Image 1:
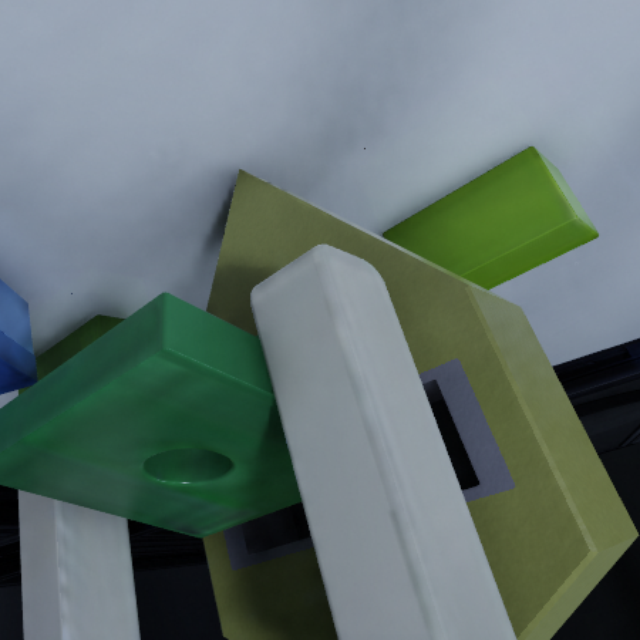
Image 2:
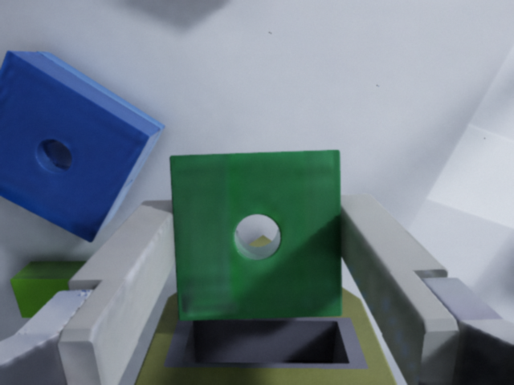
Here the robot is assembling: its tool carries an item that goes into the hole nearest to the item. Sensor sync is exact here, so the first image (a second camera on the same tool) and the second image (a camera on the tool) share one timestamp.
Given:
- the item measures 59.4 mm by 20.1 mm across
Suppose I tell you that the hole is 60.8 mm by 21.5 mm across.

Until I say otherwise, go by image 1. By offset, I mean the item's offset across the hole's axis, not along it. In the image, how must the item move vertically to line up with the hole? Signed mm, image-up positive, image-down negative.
-3.8 mm
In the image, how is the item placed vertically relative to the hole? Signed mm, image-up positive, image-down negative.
+3.8 mm
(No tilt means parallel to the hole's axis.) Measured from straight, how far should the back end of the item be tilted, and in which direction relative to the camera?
7°, toward the camera
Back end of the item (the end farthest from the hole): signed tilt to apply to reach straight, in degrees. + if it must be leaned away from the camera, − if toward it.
-7°
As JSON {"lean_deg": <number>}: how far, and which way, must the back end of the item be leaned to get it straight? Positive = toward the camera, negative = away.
{"lean_deg": 7}
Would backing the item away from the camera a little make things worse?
Yes
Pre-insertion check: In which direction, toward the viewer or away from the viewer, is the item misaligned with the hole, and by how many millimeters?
Away from the viewer, 3.1 mm
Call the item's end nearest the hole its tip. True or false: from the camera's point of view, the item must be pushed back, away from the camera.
False
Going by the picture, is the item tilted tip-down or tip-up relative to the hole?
tip-down
